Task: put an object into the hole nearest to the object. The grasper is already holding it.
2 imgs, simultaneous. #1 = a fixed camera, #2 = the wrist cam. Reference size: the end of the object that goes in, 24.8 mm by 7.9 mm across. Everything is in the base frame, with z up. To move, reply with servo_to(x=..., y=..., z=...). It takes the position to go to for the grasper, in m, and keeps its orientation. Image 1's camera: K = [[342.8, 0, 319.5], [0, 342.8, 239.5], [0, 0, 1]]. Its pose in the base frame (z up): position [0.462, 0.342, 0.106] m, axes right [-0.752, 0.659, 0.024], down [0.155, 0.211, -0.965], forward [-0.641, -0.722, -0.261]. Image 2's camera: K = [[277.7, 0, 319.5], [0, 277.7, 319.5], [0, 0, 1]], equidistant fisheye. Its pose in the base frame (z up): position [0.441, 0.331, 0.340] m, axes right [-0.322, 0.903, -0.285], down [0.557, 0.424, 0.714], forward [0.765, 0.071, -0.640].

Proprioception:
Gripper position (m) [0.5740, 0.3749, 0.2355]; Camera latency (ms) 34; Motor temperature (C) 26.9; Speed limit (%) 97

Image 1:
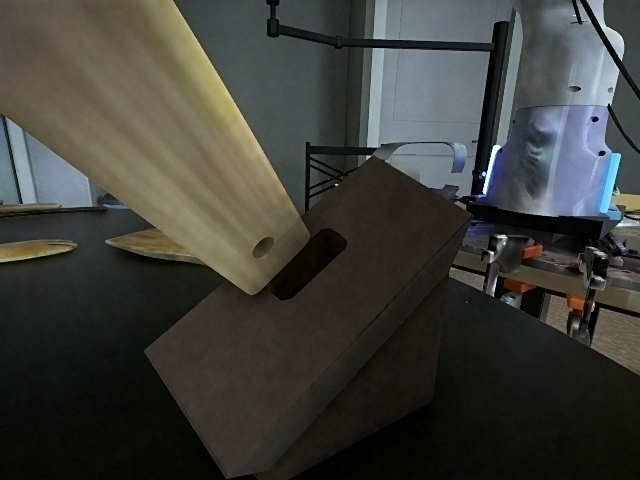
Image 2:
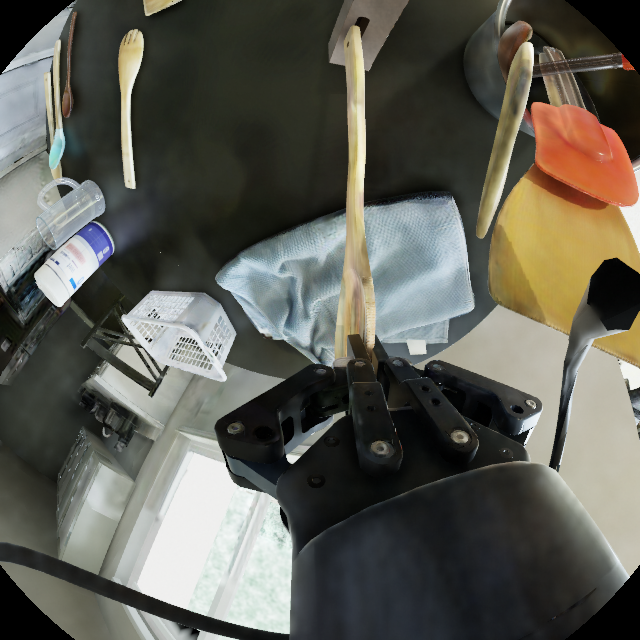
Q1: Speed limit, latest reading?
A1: 97%

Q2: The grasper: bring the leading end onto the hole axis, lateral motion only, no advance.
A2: servo_to(x=0.5683, y=0.3803, z=0.2367)

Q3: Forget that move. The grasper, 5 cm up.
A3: servo_to(x=0.5740, y=0.3749, z=0.2855)
